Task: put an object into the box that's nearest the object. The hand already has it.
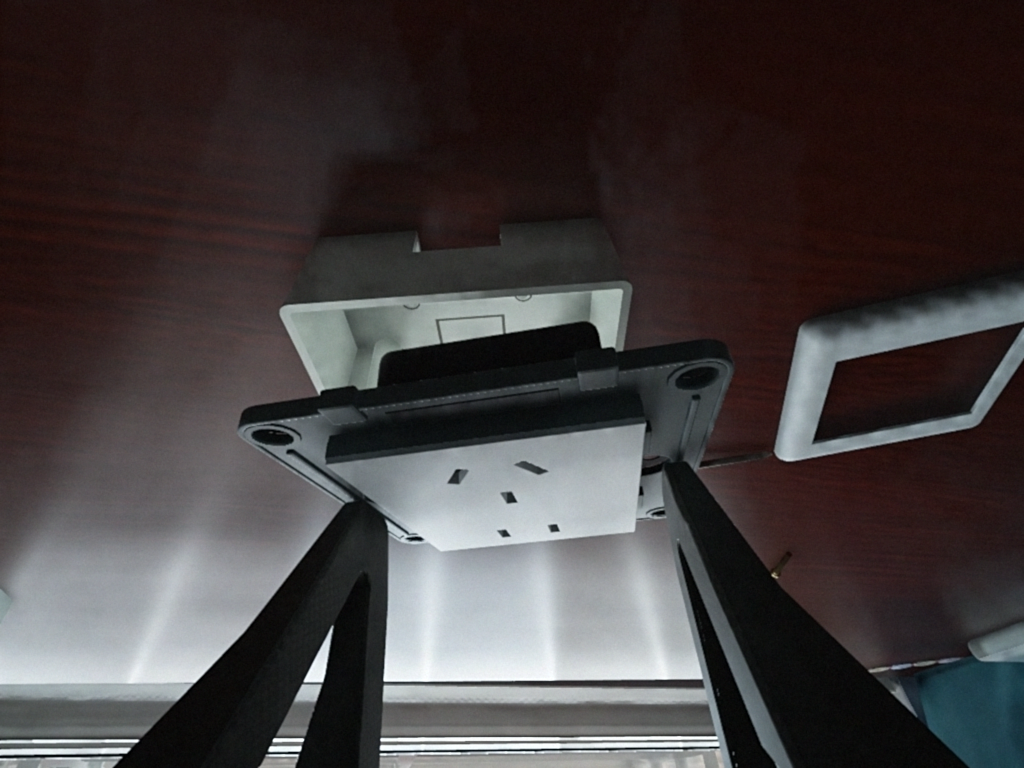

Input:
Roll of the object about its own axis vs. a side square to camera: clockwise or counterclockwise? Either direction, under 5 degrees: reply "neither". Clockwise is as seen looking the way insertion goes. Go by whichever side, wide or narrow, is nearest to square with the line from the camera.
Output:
Counterclockwise
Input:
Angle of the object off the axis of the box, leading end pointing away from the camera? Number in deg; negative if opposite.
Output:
-12
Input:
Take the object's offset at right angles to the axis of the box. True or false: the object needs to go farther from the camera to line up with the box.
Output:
True
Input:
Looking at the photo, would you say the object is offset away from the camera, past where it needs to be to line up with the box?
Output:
No
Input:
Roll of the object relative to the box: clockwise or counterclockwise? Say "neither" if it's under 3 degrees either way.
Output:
Counterclockwise
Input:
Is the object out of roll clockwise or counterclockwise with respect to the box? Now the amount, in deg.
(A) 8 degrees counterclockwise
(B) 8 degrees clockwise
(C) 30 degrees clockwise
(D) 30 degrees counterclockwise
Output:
A
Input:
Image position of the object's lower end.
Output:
[507, 394]
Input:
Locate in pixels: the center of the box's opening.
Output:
[473, 409]
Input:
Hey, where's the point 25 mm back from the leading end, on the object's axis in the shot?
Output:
[513, 491]
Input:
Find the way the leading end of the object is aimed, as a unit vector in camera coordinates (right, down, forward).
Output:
[-0.05, -0.85, 0.53]
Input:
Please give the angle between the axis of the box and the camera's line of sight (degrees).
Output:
49 degrees
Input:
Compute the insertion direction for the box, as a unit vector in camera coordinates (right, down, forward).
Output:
[-0.06, -0.72, 0.69]
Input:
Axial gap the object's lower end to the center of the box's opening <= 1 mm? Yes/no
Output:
No
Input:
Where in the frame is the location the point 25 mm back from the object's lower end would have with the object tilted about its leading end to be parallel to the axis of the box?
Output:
[513, 480]
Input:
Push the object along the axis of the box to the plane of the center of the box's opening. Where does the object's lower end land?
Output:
[504, 346]
